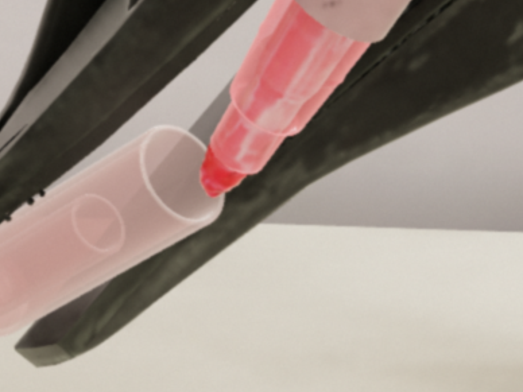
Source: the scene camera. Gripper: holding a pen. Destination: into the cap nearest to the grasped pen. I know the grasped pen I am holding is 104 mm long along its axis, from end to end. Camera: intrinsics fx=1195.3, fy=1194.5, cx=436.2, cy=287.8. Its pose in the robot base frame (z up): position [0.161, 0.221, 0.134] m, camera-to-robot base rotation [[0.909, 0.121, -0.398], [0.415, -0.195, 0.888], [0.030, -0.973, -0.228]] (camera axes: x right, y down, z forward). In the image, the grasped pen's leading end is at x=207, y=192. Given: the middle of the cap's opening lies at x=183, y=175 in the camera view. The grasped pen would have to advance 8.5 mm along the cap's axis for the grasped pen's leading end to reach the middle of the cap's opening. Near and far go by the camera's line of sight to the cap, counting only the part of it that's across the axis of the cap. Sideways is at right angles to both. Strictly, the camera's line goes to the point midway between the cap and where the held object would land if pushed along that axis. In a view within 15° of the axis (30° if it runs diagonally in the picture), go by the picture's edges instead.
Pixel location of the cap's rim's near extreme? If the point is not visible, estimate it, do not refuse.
x=154, y=190
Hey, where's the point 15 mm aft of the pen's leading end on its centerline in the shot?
x=274, y=88
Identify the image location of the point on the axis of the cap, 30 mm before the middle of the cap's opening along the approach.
x=377, y=62
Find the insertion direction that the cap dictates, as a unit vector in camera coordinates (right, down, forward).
[-0.77, 0.32, 0.55]
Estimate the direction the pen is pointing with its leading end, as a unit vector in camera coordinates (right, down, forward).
[-0.55, 0.64, 0.54]
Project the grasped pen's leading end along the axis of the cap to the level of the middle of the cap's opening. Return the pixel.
x=155, y=221
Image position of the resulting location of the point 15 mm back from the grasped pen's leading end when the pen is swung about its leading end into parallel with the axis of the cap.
x=307, y=136
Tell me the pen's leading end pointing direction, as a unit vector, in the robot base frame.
[-0.64, 0.13, -0.76]
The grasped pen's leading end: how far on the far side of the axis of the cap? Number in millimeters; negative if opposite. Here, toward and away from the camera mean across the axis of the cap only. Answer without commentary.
-7.7
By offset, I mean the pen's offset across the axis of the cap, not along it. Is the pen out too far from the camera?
No
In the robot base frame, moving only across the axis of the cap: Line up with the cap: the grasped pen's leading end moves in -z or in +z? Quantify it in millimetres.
4.2 mm +z
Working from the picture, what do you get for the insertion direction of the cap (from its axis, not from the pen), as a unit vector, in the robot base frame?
[-0.88, 0.11, -0.46]
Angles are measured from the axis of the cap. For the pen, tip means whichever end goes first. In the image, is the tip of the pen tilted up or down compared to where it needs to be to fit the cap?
down
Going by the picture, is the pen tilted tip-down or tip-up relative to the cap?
tip-down
